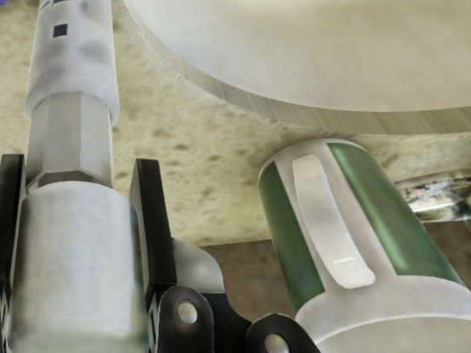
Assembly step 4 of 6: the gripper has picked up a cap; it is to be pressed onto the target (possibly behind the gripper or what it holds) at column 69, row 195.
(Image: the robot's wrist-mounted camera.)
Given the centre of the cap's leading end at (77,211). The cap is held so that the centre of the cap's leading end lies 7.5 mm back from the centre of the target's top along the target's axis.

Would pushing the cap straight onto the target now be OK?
No. Move the cap 2.5 mm to the left and 3.6 mm away from the viewer. Then push it straight on.
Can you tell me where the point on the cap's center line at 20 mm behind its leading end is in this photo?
(76,281)
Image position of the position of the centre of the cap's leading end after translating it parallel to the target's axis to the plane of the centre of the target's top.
(78,189)
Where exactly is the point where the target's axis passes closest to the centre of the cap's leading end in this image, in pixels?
(69,217)
